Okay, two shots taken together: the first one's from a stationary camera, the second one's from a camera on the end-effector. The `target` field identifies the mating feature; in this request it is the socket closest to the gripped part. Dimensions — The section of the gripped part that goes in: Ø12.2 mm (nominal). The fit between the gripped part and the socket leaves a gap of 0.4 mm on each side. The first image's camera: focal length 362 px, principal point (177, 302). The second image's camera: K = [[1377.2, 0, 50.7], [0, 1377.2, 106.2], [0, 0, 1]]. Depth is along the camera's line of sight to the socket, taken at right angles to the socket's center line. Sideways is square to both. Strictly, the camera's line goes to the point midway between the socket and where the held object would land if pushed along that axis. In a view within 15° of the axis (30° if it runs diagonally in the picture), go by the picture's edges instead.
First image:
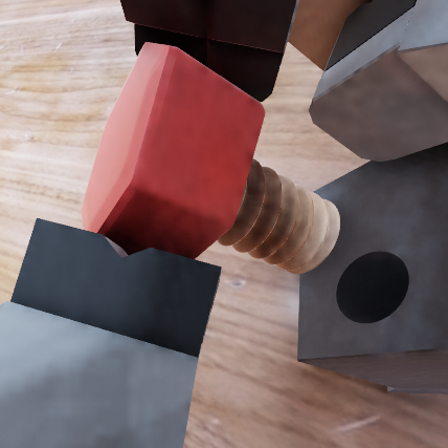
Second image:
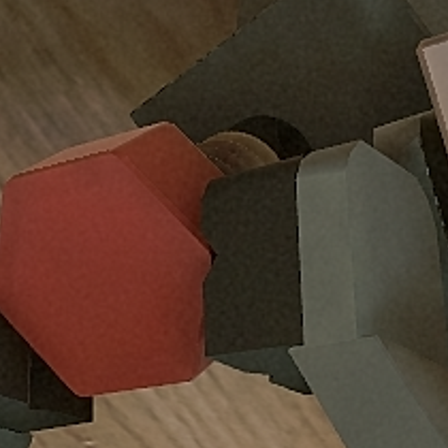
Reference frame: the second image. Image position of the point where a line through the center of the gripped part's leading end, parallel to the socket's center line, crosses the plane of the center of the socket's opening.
(287, 147)
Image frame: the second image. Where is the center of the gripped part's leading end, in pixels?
(240, 181)
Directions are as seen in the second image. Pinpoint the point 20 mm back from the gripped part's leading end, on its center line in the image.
(160, 235)
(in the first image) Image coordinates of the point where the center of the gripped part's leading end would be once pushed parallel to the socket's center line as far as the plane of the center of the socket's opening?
(366, 267)
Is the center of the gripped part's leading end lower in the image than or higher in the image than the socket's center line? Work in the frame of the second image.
Higher
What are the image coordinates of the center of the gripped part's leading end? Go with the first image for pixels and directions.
(310, 238)
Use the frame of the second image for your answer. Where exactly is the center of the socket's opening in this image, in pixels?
(266, 167)
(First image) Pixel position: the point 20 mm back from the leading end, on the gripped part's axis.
(208, 190)
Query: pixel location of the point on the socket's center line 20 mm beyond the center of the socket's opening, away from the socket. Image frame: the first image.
(289, 248)
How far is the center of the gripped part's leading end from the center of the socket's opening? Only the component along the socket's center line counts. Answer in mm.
14.8 mm
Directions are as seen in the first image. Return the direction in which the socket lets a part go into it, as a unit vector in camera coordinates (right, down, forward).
[0.84, 0.27, 0.47]
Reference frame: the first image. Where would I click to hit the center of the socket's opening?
(369, 287)
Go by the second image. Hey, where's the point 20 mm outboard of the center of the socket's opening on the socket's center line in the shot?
(201, 215)
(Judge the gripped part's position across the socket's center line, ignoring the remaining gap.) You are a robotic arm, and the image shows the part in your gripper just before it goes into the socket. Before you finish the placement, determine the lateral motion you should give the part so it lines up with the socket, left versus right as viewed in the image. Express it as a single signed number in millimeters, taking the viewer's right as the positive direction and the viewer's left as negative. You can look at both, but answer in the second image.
-2.5 mm
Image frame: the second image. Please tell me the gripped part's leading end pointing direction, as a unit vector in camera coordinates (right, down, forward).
[0.52, -0.23, 0.82]
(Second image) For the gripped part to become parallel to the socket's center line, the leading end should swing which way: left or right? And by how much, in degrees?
Left, 1.5 degrees
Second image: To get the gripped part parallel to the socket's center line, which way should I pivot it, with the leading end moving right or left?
Left
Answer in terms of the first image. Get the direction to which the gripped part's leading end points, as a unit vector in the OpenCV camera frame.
[0.85, 0.25, 0.46]
